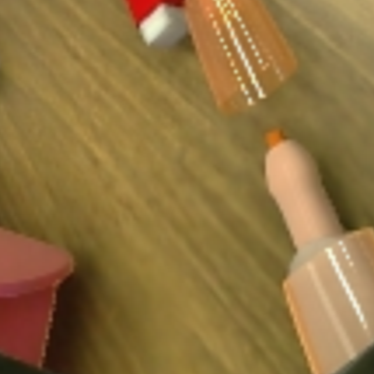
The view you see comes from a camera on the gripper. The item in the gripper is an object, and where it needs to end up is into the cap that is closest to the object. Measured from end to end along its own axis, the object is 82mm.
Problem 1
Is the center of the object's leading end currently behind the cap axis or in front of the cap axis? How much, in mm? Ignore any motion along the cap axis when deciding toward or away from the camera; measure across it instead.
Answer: Unclear from this view: somewhere between 5 mm in front and 5 mm behind. A closer look or another angle would help.
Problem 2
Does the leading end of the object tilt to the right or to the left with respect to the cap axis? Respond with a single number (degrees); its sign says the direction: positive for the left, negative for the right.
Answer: -2
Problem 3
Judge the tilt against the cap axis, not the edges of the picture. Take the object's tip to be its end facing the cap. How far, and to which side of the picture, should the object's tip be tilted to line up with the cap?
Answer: 2° to the left
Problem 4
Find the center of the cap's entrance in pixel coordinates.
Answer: (258, 87)
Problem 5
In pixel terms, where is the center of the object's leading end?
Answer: (272, 130)
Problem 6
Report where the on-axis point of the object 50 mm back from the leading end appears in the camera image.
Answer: (360, 330)
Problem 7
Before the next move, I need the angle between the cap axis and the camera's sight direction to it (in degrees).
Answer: 67 degrees
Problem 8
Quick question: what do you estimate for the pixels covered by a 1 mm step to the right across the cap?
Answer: 3.8
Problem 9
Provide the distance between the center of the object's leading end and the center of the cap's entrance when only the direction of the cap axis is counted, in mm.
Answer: 11 mm
